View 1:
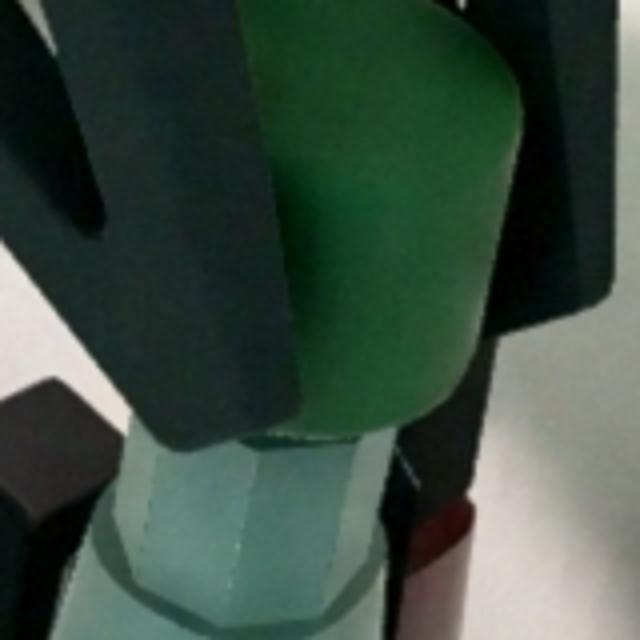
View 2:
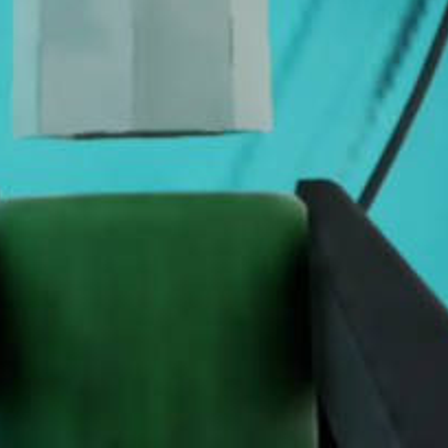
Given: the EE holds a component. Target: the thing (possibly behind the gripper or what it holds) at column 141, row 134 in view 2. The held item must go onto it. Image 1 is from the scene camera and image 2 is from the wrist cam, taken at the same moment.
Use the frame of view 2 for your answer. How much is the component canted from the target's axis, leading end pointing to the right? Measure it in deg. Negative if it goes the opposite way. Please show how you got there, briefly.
Leading end at (145, 194)
10 mm back along its center line: (145, 347)
If it were straight, that would be at (146, 347)
The difference has a component of 1.4 px to the left
At about 14.72 px/mm, that's 1.4 / 14.72 = 0.1 mm
Its tail end leans asin(0.1 / 10) = 1° that way, so its leading end points to the right
Answer: 1
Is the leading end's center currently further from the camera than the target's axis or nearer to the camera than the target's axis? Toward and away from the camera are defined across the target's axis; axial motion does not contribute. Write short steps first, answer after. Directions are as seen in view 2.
View 2: leading end at (145, 194), target at (141, 134)
View 1: leading end at (302, 333), target at (275, 361)
Let g be the gap along the axis, d the offset away from view 2's camera, and s the offset to the right in view 2
s ≈ 0.2 mm
In view 2 it looks 4.1 mm out along the axis: 1.0 g + 0.03 d = 4.1
In view 1 it looks 1.4 mm across the axis (right is positive): 0.67 d + 0.74 s = 1.4
Solving: g = 4.0 mm, d = 1.9 mm
Answer: Further
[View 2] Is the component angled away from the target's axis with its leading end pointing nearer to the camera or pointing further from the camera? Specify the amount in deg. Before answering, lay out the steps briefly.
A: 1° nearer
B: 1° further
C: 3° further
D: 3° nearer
If it were straight, the component would be seen about 90° from end-on
It's seen about 89° from end-on
Its tail end leans 90 - 89 = 1° nearer to the camera, so its leading end points further from the camera
Answer: B
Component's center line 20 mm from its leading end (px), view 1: (342, 94)
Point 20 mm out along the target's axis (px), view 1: (321, 132)
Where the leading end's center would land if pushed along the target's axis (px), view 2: (144, 135)
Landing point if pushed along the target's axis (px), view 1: (293, 377)
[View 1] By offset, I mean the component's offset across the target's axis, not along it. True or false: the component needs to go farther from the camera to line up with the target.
True
